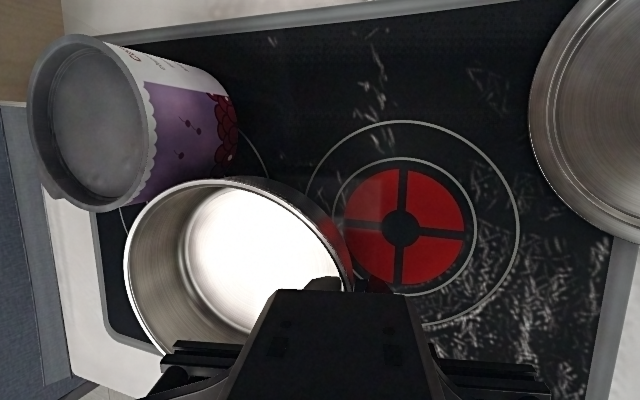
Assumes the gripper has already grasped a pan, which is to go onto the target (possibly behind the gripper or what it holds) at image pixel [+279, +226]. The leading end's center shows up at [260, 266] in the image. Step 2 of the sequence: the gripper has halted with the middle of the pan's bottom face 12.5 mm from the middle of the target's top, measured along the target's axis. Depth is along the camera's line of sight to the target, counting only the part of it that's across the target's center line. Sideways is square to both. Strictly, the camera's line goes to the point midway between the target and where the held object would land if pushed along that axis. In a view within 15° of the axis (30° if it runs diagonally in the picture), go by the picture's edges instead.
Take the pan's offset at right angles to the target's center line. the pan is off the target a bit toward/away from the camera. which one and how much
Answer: away, 12.7 mm
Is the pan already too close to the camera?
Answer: No
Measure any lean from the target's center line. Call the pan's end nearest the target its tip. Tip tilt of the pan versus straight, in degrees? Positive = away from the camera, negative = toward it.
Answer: +2.4°
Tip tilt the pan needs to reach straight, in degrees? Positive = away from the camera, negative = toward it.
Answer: -2.4°
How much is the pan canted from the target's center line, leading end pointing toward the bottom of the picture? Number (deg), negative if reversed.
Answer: -8.9
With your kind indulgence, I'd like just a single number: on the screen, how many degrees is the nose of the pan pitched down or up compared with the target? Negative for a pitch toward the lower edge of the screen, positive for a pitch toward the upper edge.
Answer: +8.9°
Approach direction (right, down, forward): [0.35, -0.18, 0.92]
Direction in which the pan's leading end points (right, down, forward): [0.23, -0.29, 0.93]
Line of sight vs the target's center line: 31.6°
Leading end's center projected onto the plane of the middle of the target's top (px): [273, 257]
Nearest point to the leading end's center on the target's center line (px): [266, 233]
